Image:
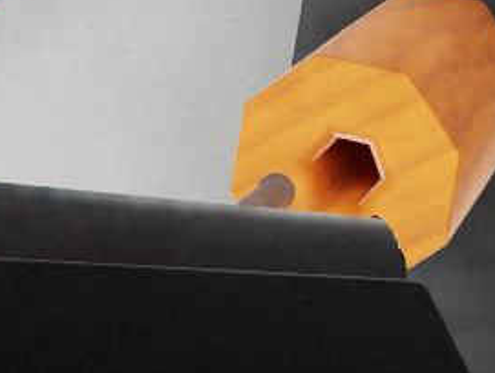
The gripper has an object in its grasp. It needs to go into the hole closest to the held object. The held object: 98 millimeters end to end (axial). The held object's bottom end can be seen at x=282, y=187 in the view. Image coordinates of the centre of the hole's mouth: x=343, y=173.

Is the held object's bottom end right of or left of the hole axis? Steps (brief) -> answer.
Leading end at x=282, y=187, hole at x=343, y=173
Gap along the axis ≈ 7.2 mm
Pushed straight in, it lands at x=301, y=168
Its miss has a component of 41.6 px left
Scale that way ≈ 10.0 px/mm
Offset = 41.6 / 10.0 = 4.2 mm
Final answer: Left

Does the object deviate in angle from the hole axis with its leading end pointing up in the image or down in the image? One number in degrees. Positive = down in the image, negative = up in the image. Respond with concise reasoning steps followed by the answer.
Leading end at x=282, y=187
10 mm back along its center line: x=246, y=216
If it were straight, that would be at x=252, y=215
The difference has a component of 1.6 px down in the image
At about 11.07 px/mm, that's 1.6 / 11.07 = 0.1 mm
Its back end leans asin(0.1 / 10) = 1° that way, so its leading end points up in the image
Final answer: -1

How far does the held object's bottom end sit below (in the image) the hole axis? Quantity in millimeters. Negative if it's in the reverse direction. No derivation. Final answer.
-0.2

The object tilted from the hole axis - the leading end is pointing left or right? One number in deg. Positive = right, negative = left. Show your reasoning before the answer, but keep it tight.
Leading end at x=282, y=187
10 mm back along its center line: x=246, y=216
If it were straight, that would be at x=252, y=215
The difference has a component of 6.3 px left
At about 10.82 px/mm, that's 6.3 / 10.82 = 0.6 mm
Its back end leans asin(0.6 / 10) = 3° that way, so its leading end points right
Final answer: 3

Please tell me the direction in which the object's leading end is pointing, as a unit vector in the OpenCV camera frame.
[0.31, -0.08, 0.95]

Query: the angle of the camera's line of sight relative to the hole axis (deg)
19

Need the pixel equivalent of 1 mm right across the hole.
10.1

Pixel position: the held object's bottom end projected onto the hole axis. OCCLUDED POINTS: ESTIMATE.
x=325, y=192
